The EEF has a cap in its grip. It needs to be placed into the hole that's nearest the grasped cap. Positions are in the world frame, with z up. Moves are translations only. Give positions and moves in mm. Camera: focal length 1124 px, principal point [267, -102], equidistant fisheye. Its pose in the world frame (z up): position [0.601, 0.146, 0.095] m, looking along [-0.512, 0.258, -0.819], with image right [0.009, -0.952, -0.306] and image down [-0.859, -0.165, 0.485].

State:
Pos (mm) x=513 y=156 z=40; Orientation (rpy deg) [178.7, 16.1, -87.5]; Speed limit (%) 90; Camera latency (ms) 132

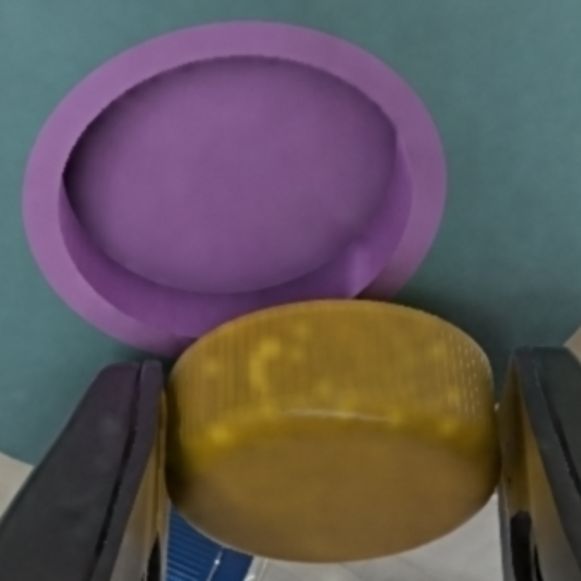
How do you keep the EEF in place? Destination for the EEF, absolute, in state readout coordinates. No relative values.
x=513 y=156 z=40
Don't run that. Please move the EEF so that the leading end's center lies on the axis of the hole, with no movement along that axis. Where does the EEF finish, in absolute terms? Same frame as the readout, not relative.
x=531 y=164 z=40
